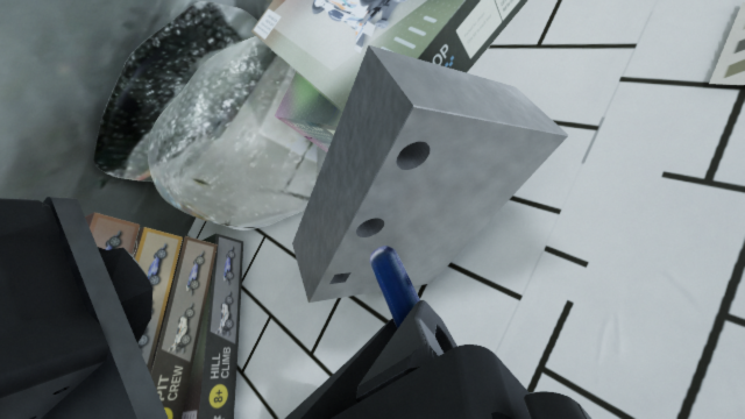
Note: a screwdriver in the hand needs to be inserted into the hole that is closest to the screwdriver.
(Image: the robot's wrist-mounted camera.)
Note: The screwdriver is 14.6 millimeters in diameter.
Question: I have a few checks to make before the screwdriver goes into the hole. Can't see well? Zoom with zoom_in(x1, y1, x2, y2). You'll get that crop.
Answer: zoom_in(290, 180, 460, 350)
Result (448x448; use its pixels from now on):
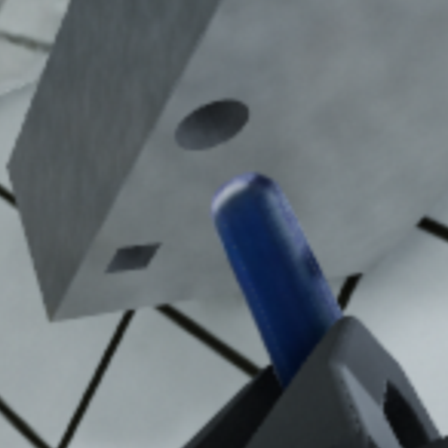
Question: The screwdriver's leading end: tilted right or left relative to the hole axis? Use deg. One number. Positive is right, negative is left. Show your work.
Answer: Leading end at [237, 184]
30 mm back along its center line: [301, 325]
If it were straight, that would be at [301, 326]
The difference has a component of 0.0 px left
At about 5.84 px/mm, that's 0.0 / 5.84 = 0.0 mm
Its tail end leans asin(0.0 / 30) = 0° that way
Answer: 0
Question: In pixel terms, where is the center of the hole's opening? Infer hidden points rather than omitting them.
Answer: [212, 125]
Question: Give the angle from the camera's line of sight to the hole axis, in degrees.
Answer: 58 degrees
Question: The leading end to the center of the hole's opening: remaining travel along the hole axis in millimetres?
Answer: 15.7 mm
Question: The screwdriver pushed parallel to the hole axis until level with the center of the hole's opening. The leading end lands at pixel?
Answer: [208, 121]
